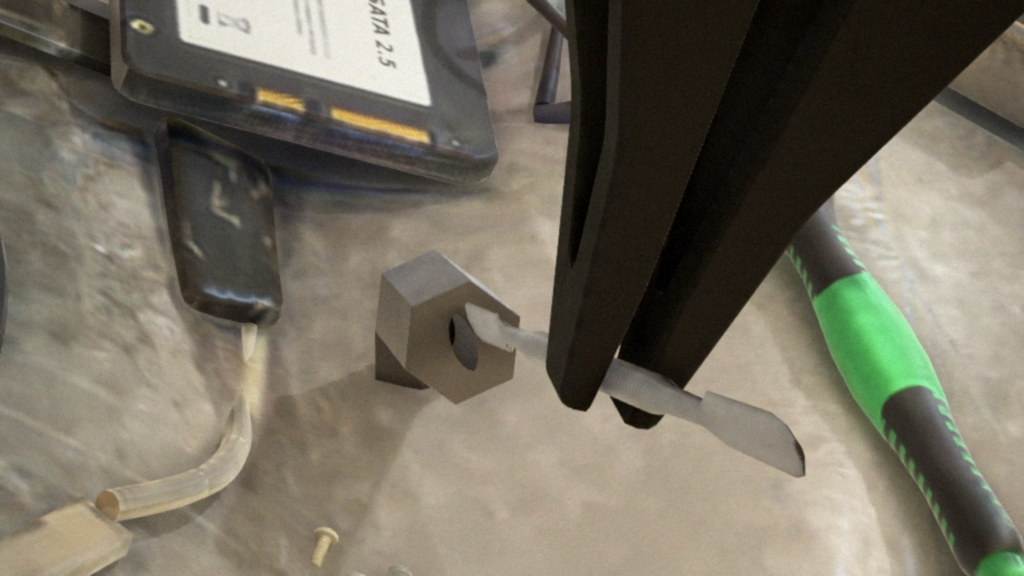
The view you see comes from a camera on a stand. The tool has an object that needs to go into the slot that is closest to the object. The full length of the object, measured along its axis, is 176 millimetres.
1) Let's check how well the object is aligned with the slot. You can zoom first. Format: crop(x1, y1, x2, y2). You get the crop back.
crop(370, 220, 550, 400)
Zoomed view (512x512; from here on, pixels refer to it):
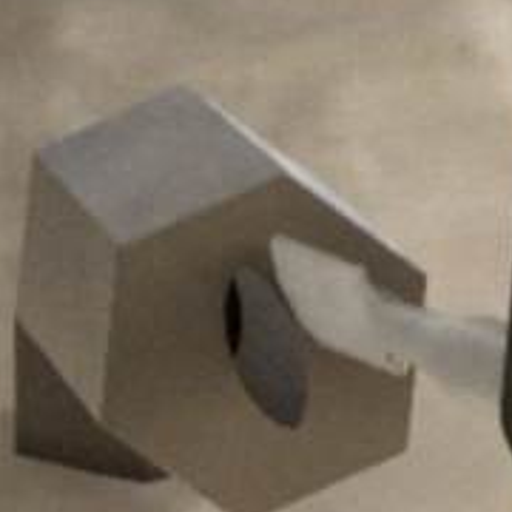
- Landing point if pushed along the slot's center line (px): (284, 282)
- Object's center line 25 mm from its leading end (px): (368, 316)
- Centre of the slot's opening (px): (265, 349)
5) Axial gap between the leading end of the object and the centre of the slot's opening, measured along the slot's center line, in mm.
Can't tell exactly when looking along the axis: about 0 to 8 mm. A side view would help.
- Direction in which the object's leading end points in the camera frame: [-0.18, -0.05, 0.98]
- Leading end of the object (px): (285, 283)
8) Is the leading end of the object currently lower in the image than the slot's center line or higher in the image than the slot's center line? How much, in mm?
Higher, 3.5 mm
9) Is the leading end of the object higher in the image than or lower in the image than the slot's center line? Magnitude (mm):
Higher, 3.5 mm
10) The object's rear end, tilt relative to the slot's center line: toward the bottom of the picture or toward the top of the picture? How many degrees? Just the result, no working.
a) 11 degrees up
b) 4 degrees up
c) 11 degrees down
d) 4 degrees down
b
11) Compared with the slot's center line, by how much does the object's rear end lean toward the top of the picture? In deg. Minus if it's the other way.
4
